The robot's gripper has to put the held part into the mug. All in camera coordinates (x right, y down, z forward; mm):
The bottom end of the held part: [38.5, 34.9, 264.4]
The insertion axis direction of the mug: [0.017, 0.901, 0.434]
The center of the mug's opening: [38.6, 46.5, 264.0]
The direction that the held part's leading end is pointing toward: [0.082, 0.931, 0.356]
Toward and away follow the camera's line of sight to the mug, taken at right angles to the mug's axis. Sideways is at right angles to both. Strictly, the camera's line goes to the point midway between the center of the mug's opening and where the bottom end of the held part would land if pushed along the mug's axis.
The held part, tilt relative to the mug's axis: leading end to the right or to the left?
Right

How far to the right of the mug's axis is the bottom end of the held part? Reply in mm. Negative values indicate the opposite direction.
-0.8

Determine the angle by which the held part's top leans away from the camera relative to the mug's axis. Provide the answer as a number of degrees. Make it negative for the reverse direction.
4

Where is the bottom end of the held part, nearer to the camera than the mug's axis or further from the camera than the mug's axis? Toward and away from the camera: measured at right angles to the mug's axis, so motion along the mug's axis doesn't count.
Further
